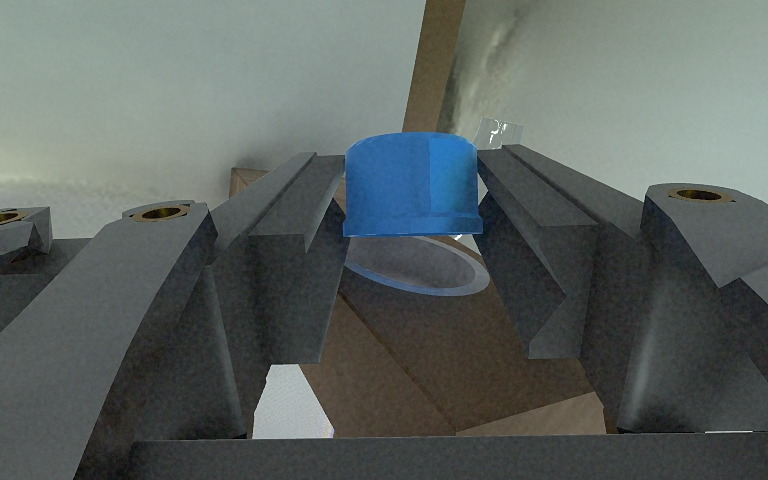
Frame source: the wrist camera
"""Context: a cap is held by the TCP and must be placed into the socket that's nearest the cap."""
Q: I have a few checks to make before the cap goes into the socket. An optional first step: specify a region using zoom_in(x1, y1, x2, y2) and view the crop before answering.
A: zoom_in(210, 120, 510, 420)
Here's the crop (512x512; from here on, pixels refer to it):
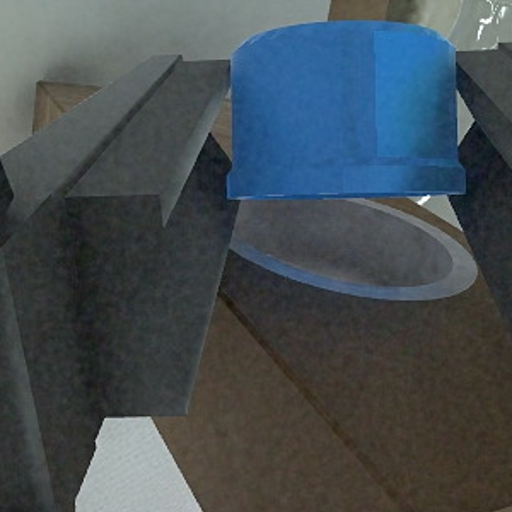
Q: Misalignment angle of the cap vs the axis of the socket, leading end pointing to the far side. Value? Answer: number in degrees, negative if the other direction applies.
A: -18
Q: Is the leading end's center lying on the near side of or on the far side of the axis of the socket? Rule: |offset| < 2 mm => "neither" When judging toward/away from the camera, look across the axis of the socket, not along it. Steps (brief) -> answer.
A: Leading end at (345, 196), socket at (340, 233)
Gap along the axis ≈ 11.0 mm
Pushed straight in, it lands at (328, 267)
Its miss has a component of 35.5 px to the near side
Scale that way ≈ 2.36 px/mm
Offset = 35.5 / 2.36 = 15.0 mm
Final answer: near side
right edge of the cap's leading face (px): (464, 193)
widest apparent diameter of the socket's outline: 232 px
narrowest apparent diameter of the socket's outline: 79 px
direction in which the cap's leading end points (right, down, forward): [0.02, 1.00, -0.01]
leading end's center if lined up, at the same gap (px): (355, 170)
